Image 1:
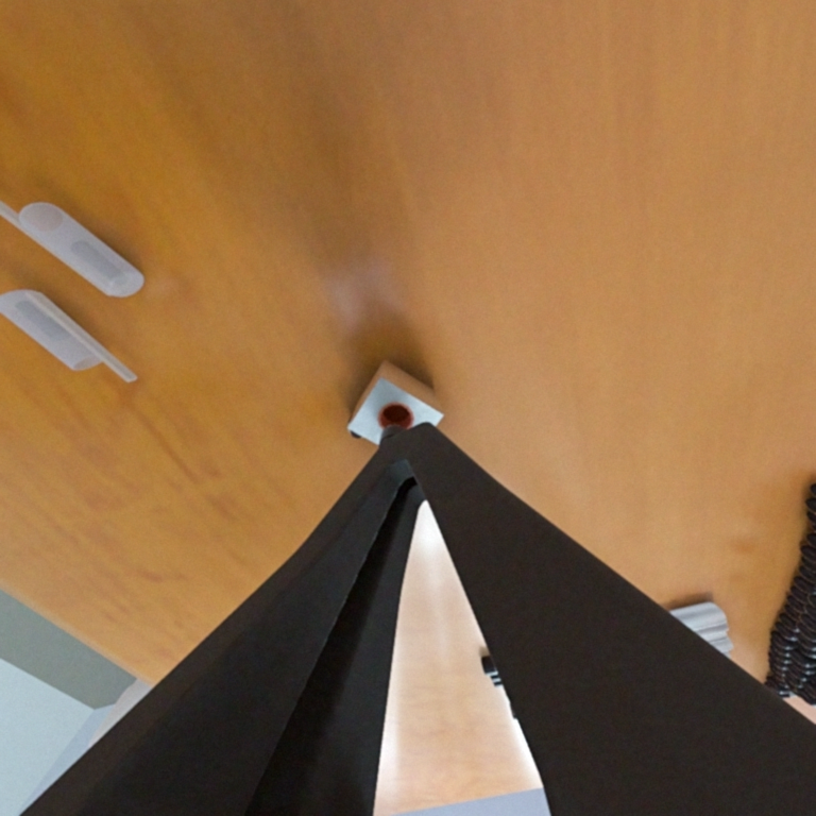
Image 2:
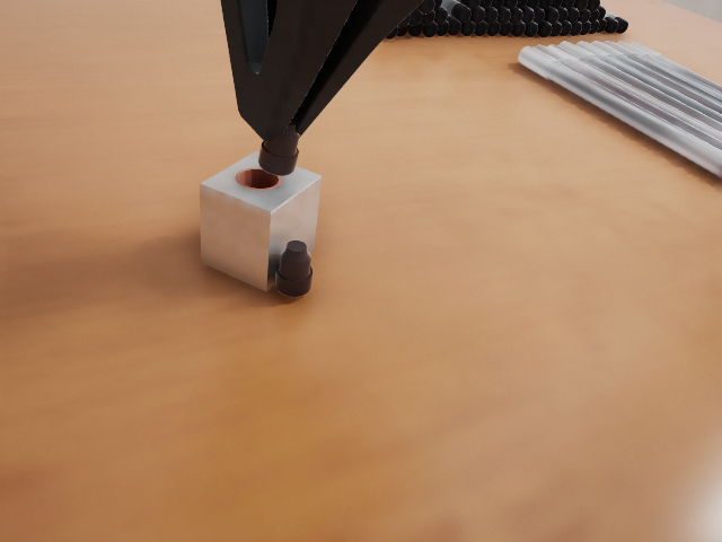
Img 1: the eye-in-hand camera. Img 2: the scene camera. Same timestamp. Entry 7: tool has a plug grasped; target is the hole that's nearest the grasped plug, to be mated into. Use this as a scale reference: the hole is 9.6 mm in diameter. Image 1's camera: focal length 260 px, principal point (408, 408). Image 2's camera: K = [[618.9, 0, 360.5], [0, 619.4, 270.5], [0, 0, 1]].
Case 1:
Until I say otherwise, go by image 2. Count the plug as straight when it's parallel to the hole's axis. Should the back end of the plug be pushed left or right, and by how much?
Left, 8°
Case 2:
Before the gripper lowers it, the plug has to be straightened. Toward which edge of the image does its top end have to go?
Left
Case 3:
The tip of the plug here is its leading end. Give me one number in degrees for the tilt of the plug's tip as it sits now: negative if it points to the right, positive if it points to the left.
+8°
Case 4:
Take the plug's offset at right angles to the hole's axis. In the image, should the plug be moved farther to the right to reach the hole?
No
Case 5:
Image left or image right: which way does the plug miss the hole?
Image right
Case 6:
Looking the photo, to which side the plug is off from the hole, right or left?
Right
